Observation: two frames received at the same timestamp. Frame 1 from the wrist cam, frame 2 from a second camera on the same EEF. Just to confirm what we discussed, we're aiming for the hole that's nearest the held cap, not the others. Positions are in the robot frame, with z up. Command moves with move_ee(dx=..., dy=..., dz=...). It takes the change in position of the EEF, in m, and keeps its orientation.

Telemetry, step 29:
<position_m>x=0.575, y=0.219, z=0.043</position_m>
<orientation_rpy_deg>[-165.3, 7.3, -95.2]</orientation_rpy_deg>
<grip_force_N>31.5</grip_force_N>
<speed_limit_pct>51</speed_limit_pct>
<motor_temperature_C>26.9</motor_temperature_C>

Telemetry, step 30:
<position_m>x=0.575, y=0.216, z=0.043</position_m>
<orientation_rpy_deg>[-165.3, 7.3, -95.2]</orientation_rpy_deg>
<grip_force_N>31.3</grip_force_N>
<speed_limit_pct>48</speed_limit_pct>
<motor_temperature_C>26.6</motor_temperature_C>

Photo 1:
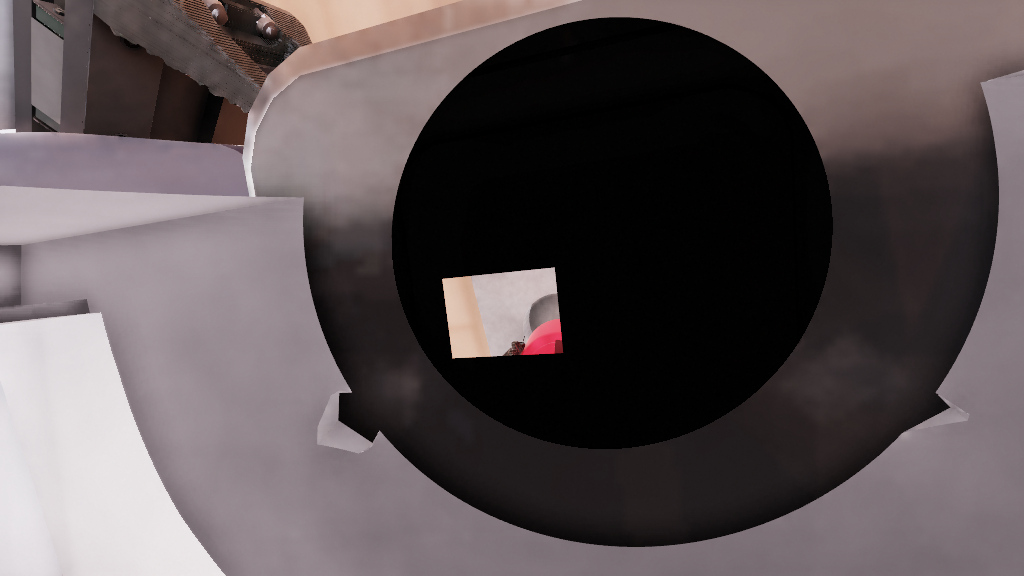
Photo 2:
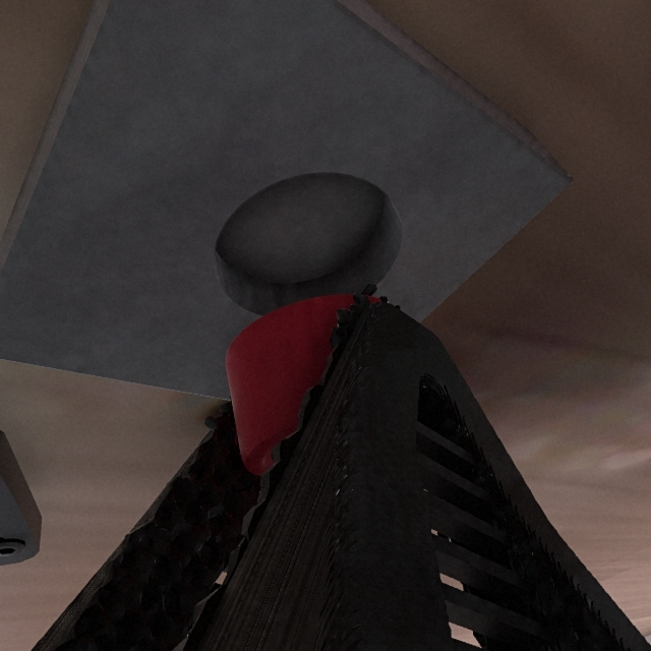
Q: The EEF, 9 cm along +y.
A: move_ee(dx=0.000, dy=0.090, dz=0.000)
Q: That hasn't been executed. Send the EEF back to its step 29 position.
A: move_ee(dx=0.000, dy=0.003, dz=0.000)
